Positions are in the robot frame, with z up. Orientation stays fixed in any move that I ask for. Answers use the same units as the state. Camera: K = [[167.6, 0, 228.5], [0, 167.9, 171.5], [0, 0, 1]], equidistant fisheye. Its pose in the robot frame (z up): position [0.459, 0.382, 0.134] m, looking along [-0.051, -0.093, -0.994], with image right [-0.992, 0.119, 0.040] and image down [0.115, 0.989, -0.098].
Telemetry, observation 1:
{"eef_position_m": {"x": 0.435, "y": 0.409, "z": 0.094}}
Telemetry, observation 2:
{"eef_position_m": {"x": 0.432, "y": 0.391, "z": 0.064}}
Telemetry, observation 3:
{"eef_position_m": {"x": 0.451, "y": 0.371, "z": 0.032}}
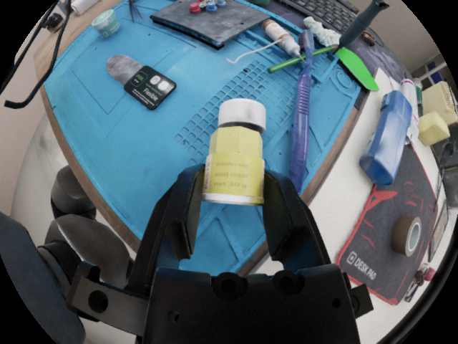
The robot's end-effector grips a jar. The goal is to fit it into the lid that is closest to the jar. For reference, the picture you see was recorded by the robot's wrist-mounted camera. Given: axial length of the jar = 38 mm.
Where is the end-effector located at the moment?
{"x": 0.451, "y": 0.371, "z": 0.032}

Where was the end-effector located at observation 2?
{"x": 0.432, "y": 0.391, "z": 0.064}
